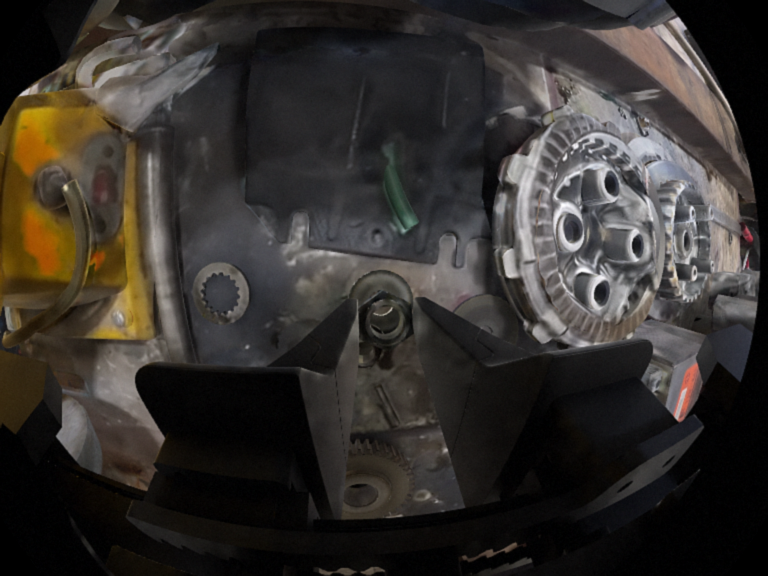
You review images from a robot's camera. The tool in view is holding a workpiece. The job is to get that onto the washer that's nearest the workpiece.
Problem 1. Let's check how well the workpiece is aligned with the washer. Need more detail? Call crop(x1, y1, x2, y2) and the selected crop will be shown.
crop(310, 240, 440, 370)
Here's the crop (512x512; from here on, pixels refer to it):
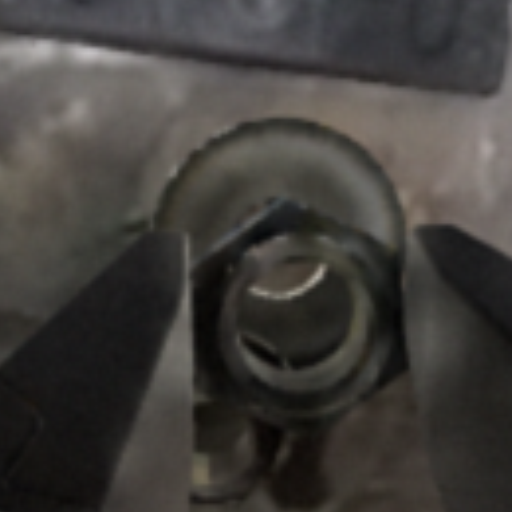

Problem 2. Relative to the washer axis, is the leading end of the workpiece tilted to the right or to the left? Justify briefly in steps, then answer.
Leading end at x=293, y=311
10 mm back along its center line: x=302, y=328
If it were straight, that would be at x=312, y=336
The difference has a component of 10.2 px to the left
At about 10.82 px/mm, that's 10.2 / 10.82 = 0.9 mm
Its rear end leans asin(0.9 / 10) = 5° that way, so its leading end points to the right
Answer: right

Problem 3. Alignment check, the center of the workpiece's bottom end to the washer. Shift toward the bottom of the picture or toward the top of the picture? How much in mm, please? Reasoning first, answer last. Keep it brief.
Leading end at x=293, y=311, washer at x=281, y=249
Gap along the axis ≈ 15.8 mm
Pushed straight on, it lands at x=268, y=277
Its miss has a component of 27.9 px toward the bottom of the picture
Scale that way ≈ 8.79 px/mm
Offset = 27.9 / 8.79 = 3.2 mm
Answer: up, 3.2 mm

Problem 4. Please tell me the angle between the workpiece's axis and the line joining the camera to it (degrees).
10°

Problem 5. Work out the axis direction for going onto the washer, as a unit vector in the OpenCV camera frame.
[-0.17, -0.14, 0.98]

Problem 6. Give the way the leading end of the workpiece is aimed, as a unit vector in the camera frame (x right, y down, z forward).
[-0.08, -0.06, 1.00]

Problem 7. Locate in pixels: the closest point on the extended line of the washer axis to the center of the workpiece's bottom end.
x=307, y=279

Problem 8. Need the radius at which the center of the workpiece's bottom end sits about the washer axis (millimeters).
3.5 mm
